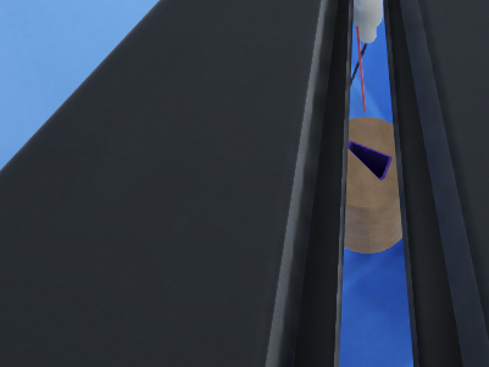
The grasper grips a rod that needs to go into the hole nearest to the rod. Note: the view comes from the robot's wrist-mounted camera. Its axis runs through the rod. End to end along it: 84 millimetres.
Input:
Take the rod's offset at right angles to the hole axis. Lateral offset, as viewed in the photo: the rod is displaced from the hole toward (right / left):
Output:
Left
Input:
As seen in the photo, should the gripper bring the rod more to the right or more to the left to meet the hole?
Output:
It should bring it more to the right.
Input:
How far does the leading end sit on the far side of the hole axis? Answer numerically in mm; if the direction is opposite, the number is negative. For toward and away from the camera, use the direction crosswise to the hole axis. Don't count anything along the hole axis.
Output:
8.3
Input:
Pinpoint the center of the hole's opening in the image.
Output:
(365, 160)
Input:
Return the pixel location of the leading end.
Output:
(354, 107)
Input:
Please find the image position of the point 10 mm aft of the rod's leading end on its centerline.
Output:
(352, 78)
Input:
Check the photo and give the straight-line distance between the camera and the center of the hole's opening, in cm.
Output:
14.8 cm
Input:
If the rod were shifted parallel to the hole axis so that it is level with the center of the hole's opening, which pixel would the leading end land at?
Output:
(354, 114)
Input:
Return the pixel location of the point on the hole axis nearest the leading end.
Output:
(365, 153)
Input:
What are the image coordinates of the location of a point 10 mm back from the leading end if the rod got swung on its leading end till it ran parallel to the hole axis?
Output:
(352, 77)
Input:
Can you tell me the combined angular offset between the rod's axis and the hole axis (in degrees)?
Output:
1
